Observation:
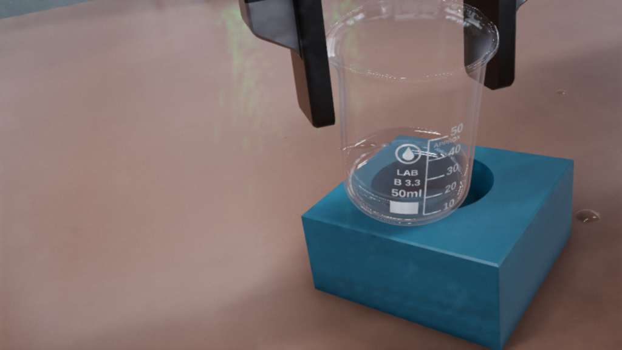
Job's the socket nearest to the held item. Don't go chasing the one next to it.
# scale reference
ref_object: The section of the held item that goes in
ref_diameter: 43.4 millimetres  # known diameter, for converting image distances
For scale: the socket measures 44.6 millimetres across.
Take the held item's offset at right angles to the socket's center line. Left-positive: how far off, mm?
9.3 mm
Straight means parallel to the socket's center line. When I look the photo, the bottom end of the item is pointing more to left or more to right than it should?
left
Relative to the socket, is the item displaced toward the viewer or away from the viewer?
Toward the viewer
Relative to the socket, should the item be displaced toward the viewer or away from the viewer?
Away from the viewer
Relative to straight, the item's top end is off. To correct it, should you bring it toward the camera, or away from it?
away
